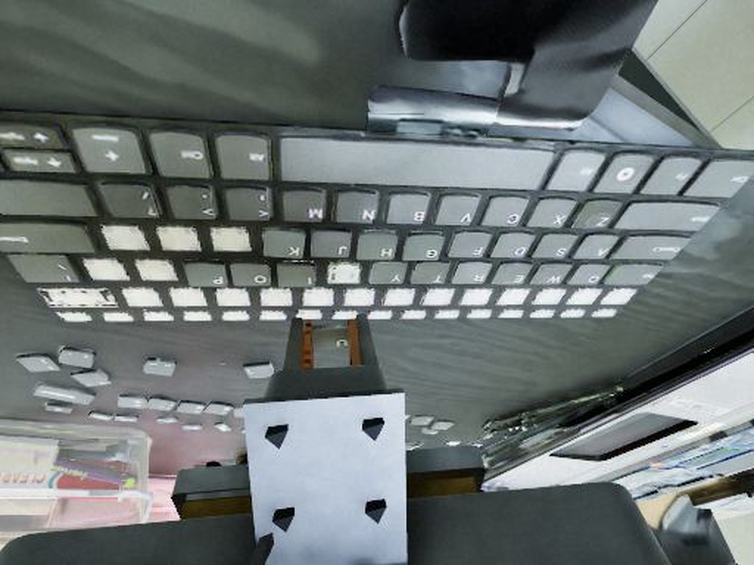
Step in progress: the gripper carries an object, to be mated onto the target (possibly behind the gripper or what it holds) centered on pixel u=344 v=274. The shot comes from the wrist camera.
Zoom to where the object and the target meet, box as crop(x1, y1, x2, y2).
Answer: crop(210, 230, 380, 400)
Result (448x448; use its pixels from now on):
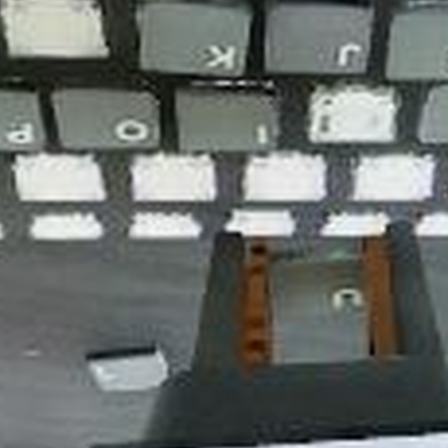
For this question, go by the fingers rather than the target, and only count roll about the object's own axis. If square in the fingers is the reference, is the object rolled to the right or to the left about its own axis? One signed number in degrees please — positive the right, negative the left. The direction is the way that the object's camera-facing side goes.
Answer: 1
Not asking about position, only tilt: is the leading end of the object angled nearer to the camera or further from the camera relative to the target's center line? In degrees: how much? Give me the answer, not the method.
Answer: 0°
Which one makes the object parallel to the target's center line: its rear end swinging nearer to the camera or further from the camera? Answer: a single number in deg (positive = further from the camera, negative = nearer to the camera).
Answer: 0
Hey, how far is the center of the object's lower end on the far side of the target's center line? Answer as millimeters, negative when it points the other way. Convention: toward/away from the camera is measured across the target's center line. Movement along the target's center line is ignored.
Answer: -5.0
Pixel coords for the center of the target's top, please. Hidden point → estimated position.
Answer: (355, 118)
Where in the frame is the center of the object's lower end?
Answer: (317, 276)
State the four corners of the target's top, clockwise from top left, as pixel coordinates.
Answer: (313, 92), (401, 93), (393, 143), (310, 143)
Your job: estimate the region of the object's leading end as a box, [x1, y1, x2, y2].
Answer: [259, 245, 371, 305]
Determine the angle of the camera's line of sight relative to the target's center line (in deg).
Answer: 52
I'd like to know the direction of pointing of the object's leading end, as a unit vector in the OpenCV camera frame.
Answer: [-0.09, -0.80, 0.60]
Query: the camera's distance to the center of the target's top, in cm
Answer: 19.9 cm
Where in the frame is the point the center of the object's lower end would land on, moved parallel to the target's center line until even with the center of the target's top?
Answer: (311, 101)
